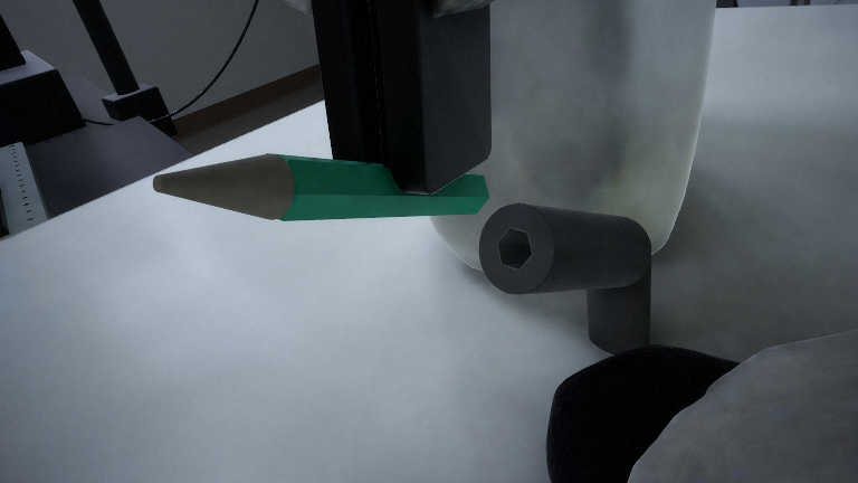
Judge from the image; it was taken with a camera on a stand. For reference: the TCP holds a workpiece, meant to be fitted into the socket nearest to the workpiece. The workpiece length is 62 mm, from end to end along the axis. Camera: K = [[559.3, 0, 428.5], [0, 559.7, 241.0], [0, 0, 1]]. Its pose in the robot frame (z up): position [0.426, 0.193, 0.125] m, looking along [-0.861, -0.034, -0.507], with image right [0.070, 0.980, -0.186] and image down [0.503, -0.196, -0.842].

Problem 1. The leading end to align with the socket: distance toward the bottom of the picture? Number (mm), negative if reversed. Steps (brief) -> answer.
Leading end at (471, 192), socket at (514, 248)
Gap along the axis ≈ 18.1 mm
Pushed straight in, it lands at (525, 200)
Its miss has a component of 49.3 px toward the top of the picture
Scale that way ≈ 4.7 px/mm
Offset = 49.3 / 4.7 = 10.5 mm
Answer: 10.5
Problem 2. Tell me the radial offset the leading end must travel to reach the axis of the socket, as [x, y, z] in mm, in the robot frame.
[3.6, -4.1, -9.1]
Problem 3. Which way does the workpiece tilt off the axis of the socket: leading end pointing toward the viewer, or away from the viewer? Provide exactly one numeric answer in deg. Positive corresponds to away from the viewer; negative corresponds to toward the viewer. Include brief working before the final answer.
If it were straight, the workpiece would be seen about 39° from end-on
It's seen about 29° from end-on
Its back end leans 39 - 29 = 10° toward the viewer, so its leading end points away from the viewer
Answer: 10
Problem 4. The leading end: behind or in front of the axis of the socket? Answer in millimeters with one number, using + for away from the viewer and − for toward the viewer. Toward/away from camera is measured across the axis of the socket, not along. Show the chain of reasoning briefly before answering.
Leading end at (471, 192), socket at (514, 248)
Gap along the axis ≈ 18.1 mm
Pushed straight in, it lands at (525, 200)
Its miss has a component of 6.8 px toward the viewer
Scale that way ≈ 3.93 px/mm
Offset = 6.8 / 3.93 = 1.7 mm
Answer: -1.7
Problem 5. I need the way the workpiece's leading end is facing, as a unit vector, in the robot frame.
[-0.71, 0.52, -0.48]
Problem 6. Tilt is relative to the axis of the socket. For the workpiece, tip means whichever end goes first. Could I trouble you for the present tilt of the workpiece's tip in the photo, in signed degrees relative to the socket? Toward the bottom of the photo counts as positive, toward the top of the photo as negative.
-4°
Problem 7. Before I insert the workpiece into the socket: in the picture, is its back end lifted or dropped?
Dropped
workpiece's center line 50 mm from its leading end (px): (257, 186)
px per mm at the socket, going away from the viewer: 3.9
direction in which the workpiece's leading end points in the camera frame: [0.55, -0.06, 0.83]
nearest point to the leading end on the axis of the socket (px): (460, 247)
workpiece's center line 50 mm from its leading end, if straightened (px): (215, 156)
